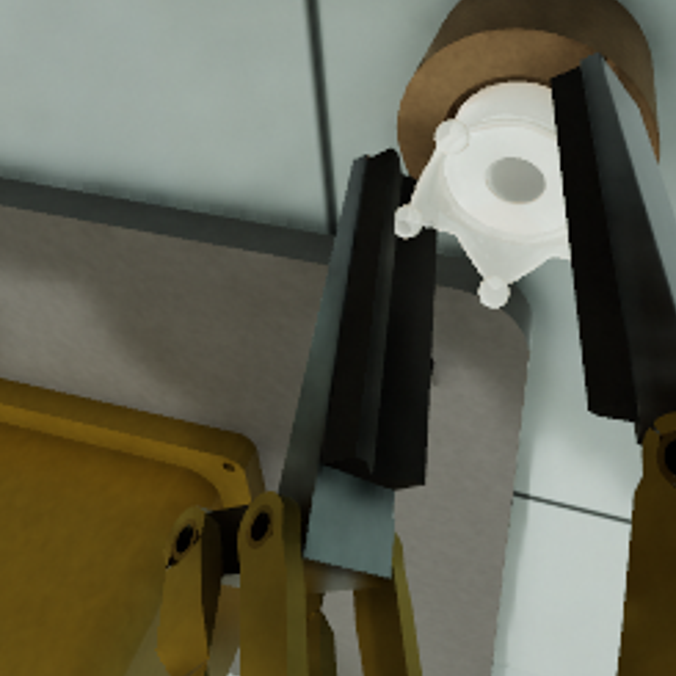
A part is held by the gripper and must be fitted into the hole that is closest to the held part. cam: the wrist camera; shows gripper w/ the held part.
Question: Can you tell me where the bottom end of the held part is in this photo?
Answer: x=523, y=145
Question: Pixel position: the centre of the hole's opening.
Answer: x=522, y=149
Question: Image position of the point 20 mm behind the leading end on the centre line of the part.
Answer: x=511, y=194
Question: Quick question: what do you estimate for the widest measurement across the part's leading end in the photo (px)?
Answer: 149
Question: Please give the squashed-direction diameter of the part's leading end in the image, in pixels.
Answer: 120
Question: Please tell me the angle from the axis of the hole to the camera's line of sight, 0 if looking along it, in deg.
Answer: 36
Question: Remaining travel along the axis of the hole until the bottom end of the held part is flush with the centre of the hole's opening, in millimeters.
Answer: 2.9 mm
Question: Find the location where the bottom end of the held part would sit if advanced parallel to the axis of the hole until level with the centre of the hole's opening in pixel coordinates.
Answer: x=525, y=139
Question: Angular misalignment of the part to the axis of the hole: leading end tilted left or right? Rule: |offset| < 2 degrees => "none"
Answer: none
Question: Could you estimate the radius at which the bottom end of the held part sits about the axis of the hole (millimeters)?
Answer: 3.4
